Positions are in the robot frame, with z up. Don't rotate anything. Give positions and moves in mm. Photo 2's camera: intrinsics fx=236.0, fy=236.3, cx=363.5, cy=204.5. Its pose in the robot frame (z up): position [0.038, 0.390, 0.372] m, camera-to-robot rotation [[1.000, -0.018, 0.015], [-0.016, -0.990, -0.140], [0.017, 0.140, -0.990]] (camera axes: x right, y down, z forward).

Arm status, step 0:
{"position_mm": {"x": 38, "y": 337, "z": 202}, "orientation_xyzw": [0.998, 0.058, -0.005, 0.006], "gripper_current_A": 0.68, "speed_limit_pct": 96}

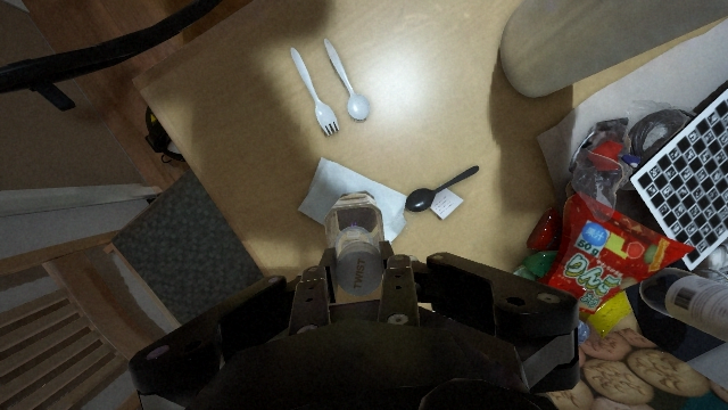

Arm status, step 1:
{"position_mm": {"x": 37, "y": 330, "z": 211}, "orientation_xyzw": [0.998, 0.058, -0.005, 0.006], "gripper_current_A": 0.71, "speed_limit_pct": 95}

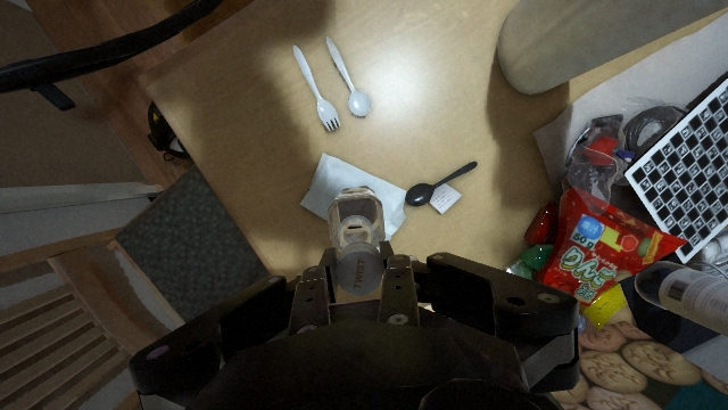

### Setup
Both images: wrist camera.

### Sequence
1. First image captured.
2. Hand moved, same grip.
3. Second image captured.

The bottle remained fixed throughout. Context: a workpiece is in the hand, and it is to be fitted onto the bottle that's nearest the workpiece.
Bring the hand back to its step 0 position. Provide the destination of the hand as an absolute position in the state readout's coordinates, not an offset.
{"x": 38, "y": 337, "z": 202}
